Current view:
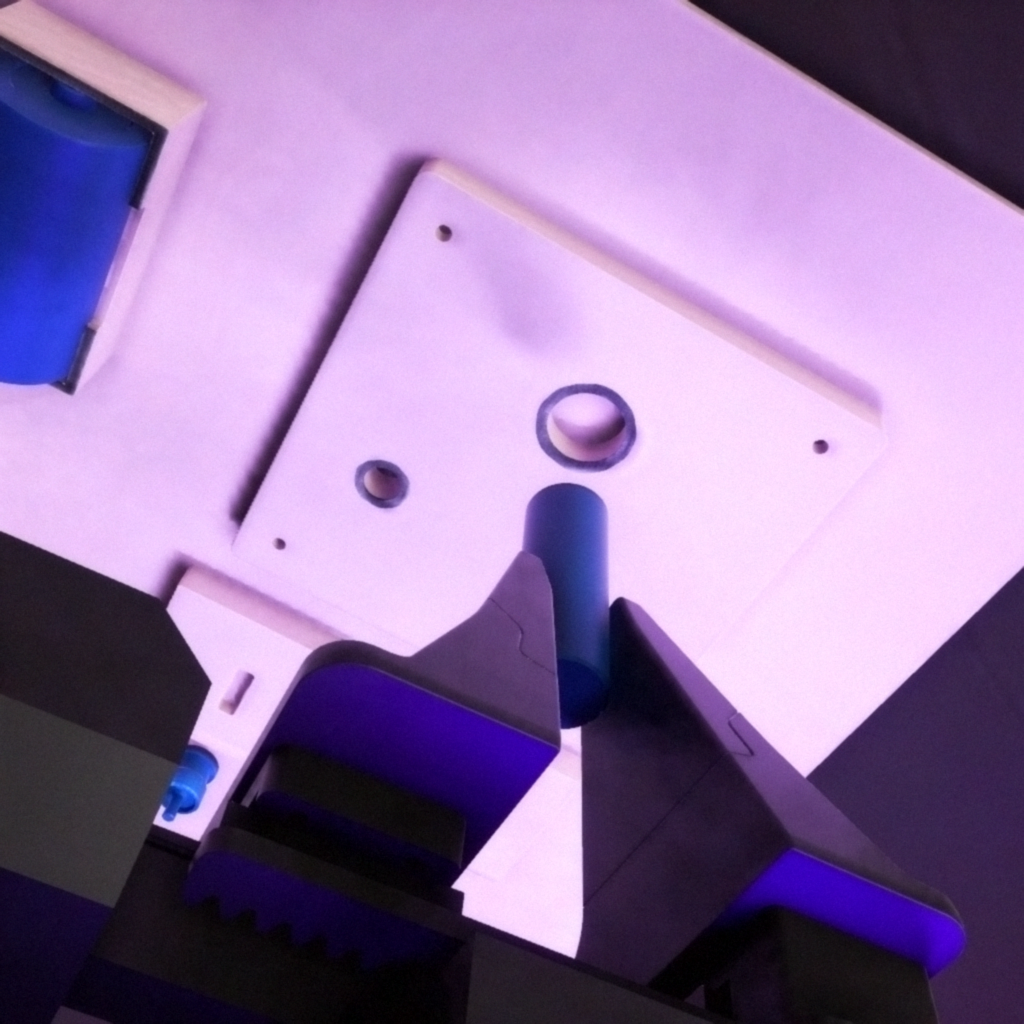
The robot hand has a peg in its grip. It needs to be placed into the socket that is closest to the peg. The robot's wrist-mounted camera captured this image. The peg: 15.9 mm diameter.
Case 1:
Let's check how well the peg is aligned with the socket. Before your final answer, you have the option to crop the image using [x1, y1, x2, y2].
[350, 240, 800, 690]
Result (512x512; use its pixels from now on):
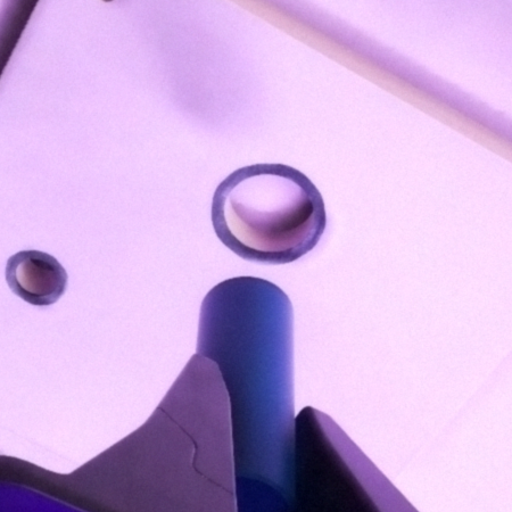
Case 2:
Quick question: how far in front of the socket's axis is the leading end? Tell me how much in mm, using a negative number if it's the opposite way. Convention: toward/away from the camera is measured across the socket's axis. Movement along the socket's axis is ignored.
0.4
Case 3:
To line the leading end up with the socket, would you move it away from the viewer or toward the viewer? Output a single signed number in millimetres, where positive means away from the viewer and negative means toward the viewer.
0.4
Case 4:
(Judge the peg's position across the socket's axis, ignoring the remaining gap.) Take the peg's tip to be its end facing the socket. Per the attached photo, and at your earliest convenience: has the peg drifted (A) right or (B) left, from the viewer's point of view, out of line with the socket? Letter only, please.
B
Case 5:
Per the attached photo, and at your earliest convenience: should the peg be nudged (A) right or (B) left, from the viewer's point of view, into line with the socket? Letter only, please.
A
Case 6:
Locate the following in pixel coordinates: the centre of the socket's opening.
[268, 214]
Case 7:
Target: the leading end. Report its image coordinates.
[246, 314]
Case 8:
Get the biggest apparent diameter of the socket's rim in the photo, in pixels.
90 px
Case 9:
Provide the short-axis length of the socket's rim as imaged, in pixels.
79 px
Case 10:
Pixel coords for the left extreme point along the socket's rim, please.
[223, 206]
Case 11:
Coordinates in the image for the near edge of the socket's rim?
[276, 174]
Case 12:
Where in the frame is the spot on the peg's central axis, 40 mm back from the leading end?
[239, 472]
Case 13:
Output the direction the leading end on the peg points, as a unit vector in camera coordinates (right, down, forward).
[0.06, -0.56, 0.83]
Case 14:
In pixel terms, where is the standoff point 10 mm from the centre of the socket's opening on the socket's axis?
[263, 241]
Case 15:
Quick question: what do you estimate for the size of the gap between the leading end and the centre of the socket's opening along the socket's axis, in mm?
35.2 mm
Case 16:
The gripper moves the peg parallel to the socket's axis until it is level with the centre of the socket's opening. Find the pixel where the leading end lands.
[265, 212]
